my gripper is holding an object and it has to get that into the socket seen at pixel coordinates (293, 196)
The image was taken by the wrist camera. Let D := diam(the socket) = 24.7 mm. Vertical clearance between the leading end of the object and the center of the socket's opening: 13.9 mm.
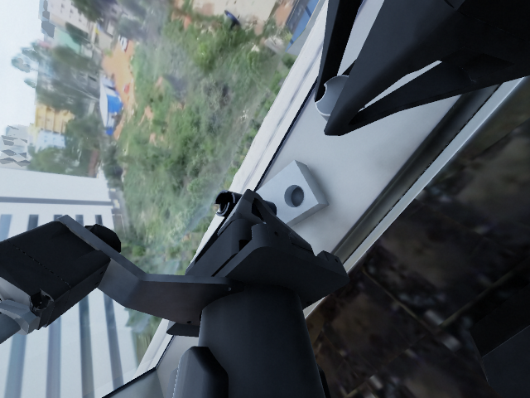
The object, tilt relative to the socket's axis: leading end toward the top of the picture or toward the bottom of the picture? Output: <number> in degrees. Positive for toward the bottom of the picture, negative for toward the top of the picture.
6.7

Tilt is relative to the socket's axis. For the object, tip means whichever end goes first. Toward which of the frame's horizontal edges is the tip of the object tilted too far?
Toward the bottom edge

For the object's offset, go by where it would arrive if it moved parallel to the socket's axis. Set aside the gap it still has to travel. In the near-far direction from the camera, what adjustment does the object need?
Move it nearer the camera.

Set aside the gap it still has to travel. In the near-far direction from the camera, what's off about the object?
It's too far from the camera.

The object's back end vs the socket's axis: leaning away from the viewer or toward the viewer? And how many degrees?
6.6 degrees away
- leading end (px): [269, 212]
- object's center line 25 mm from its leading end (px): [252, 209]
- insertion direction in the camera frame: [0.63, 0.07, 0.77]
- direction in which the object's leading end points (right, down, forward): [0.70, 0.19, 0.69]
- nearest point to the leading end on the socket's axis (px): [286, 195]
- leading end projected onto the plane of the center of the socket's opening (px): [276, 212]
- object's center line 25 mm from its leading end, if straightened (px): [253, 212]
